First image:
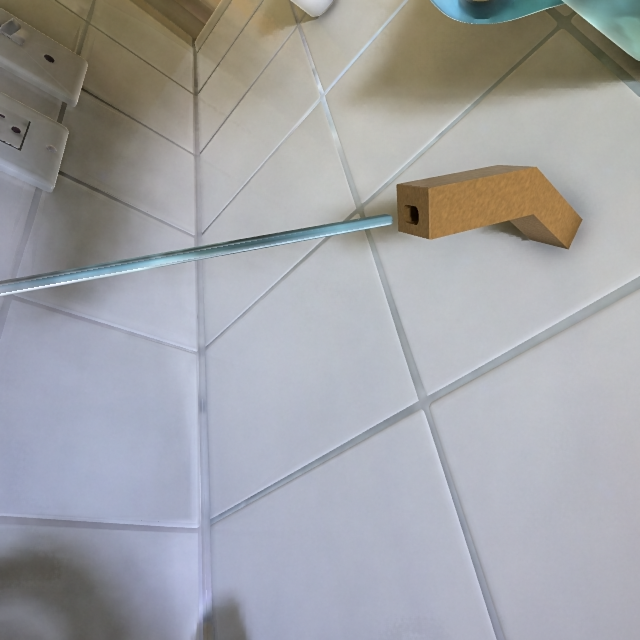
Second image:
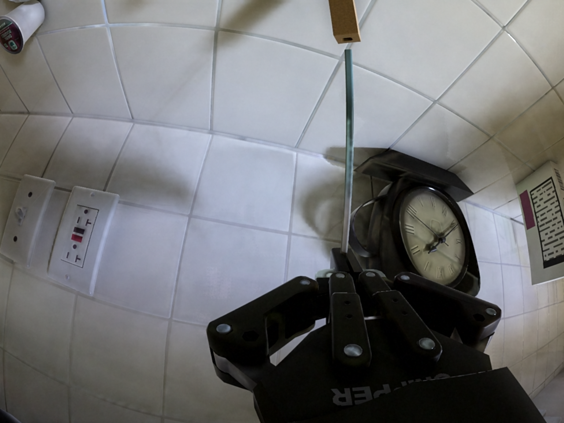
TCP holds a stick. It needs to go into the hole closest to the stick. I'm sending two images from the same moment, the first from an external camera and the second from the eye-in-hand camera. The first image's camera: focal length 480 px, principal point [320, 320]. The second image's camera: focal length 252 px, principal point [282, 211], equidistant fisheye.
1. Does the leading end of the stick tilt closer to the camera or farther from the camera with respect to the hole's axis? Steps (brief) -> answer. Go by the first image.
Leading end at [388, 219]
50 mm back along its center line: [203, 252]
If it were straight, that would be at [207, 259]
The difference has a component of 2.1 px farther from the camera
At about 0.8 px/mm, that's 2.1 / 0.8 = 2.6 mm
Its tail end leans asin(2.6 / 50) = 3° that way, so its leading end points closer to the camera
=> Closer
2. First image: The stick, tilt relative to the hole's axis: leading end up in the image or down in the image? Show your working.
Leading end at [388, 219]
50 mm back along its center line: [203, 252]
If it were straight, that would be at [207, 259]
The difference has a component of 7.6 px up in the image
At about 4.35 px/mm, that's 7.6 / 4.35 = 1.7 mm
Its tail end leans asin(1.7 / 50) = 2° that way, so its leading end points down in the image
=> Down
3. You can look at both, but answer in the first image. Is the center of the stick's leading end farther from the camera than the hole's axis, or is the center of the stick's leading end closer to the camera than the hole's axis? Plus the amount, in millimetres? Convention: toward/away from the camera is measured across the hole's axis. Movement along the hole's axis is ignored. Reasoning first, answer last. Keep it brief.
The first image: leading end at [388, 219], hole at [411, 214]
The second image: leading end at [348, 50], hole at [346, 39]
Let g be the gap along the axis, d the offset away from the first image's camera, and s the offset downward in the first image
s ≈ -0.1 mm
In the first image it looks 6.1 mm out along the axis: 0.82 g + 0.57 d = 6.1
In the second image it looks 0.0 mm across the axis (right is positive): -0.93 d + 0.36 s = 0.0
Solving: g = 7.5 mm, d = 0.0 mm
=> 0.0 mm
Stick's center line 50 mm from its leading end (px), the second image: [349, 130]
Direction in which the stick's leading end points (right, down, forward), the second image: [0.00, -0.97, -0.24]
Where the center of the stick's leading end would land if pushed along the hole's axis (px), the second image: [346, 39]
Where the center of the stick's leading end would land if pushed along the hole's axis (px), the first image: [410, 214]
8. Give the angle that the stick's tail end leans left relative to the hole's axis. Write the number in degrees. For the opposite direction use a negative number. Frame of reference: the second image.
4
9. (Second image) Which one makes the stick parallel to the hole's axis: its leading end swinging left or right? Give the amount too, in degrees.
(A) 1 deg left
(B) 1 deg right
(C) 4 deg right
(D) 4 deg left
D
